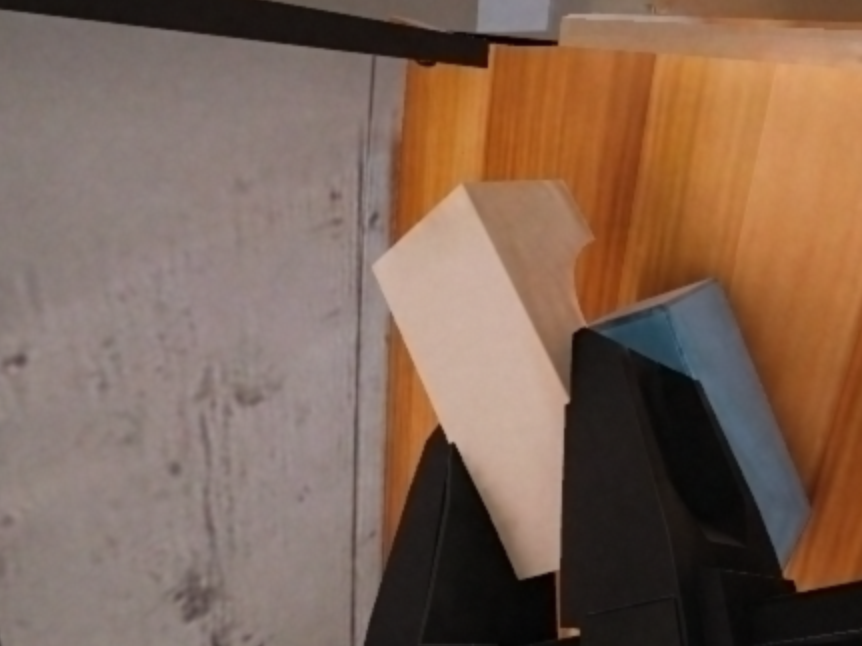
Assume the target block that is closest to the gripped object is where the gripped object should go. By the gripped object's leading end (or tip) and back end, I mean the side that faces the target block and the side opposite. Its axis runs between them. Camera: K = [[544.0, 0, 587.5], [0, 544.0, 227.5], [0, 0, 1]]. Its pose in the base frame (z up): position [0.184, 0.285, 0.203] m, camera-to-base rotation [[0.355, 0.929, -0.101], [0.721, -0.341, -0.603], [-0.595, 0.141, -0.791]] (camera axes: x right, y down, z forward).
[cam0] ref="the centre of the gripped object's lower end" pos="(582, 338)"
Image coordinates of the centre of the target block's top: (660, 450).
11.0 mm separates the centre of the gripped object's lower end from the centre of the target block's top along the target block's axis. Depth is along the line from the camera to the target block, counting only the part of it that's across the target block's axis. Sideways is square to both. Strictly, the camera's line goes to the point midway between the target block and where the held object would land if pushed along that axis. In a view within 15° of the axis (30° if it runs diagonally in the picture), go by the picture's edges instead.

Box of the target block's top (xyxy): [565, 302, 777, 592]
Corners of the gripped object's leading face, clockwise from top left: (478, 246), (563, 178), (714, 455), (601, 495)
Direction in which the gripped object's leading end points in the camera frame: [0.54, -0.09, 0.84]
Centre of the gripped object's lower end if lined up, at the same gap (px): (634, 475)
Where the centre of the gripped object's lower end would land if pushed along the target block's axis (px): (611, 323)
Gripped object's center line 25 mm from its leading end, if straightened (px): (495, 381)
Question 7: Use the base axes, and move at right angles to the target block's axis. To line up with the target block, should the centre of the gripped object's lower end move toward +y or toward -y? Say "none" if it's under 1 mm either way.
none
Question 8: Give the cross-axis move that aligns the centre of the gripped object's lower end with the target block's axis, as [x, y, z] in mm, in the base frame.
[29.6, 0.3, 0.0]
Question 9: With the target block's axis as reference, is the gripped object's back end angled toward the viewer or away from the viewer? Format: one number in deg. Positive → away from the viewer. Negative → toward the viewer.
-5
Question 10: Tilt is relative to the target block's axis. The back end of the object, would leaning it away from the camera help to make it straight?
Yes
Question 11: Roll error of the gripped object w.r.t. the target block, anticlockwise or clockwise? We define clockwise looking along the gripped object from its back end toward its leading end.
Anticlockwise
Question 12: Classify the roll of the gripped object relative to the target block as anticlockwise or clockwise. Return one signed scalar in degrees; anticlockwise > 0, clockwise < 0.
10
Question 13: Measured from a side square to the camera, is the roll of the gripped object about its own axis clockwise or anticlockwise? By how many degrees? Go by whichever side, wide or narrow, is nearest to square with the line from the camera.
Anticlockwise, 4°
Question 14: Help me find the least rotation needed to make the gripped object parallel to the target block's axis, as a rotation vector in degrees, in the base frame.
[5, 1, 0]
